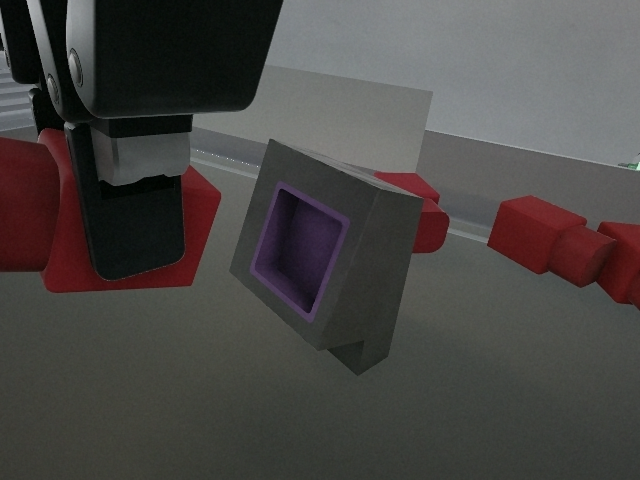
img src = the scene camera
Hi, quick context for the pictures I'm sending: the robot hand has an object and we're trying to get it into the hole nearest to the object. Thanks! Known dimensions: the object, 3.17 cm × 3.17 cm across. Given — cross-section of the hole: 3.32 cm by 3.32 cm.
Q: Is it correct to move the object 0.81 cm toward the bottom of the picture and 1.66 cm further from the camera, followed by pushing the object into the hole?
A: Not yet. That move goes the wrong way. Roll the object 5° anticlockwise, as seen from its rear end. Move the object 0.81 cm toward the bottom of the picture and 1.66 cm nearer to the camera. Then guide it straight in.

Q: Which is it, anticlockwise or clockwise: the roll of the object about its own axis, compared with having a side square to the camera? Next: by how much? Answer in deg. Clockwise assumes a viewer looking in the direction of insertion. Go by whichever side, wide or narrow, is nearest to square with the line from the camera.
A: Clockwise, 25°

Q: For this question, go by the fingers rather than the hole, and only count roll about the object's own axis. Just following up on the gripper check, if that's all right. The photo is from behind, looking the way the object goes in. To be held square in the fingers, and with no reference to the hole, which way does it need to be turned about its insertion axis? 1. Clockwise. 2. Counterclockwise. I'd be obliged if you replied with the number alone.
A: 2

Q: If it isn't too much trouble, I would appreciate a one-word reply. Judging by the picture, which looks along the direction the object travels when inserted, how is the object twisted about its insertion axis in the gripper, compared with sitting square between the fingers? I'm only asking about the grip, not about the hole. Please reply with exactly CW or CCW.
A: CW
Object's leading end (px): (184,217)
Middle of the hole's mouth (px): (294,248)
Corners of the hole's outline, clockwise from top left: (280,187), (343,223), (309,315), (253,268)
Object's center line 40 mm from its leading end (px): (32,205)
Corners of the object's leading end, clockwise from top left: (177,152), (223,194), (191,288), (152,236)
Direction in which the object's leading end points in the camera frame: [0.69, 0.03, 0.73]
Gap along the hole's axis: 3.27 cm
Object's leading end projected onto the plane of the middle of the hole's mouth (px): (264,224)
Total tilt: 1°
